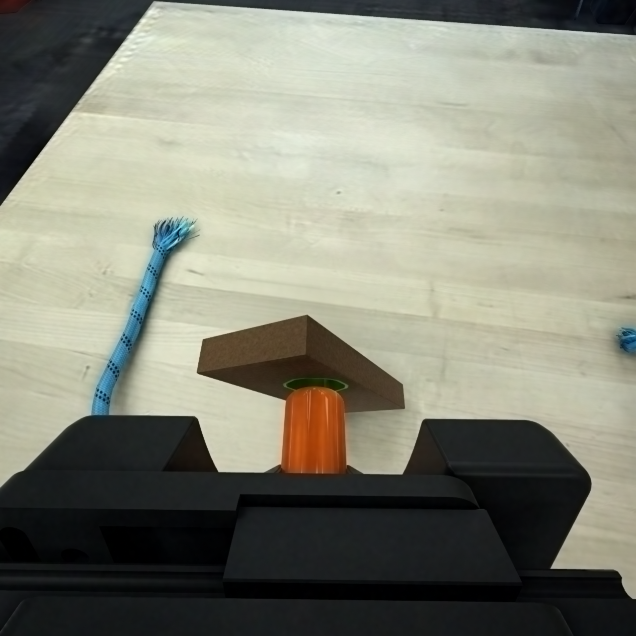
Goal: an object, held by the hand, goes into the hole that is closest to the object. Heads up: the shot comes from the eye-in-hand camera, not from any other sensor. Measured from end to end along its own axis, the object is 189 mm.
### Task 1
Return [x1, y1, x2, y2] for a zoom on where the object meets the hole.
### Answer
[220, 330, 420, 530]
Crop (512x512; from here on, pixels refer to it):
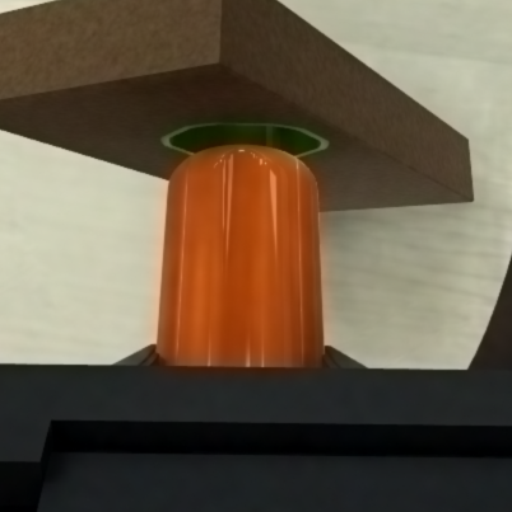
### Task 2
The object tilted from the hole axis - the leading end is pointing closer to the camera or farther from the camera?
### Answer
farther
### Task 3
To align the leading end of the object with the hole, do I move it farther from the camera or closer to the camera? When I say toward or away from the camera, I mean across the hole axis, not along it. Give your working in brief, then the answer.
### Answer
Leading end at (243, 163), hole at (244, 143)
Gap along the axis ≈ 8.9 mm
Pushed straight in, it lands at (244, 120)
Its miss has a component of 23.0 px closer to the camera
Scale that way ≈ 1.13 px/mm
Offset = 23.0 / 1.13 = 20.4 mm
Final answer: farther
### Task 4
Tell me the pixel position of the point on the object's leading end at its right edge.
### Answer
(305, 164)
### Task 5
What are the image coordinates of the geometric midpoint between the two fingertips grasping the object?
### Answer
(234, 365)
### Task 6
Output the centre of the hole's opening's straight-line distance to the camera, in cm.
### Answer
19.0 cm
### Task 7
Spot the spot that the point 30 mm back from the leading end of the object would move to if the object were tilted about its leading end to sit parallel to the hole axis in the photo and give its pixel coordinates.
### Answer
(239, 328)
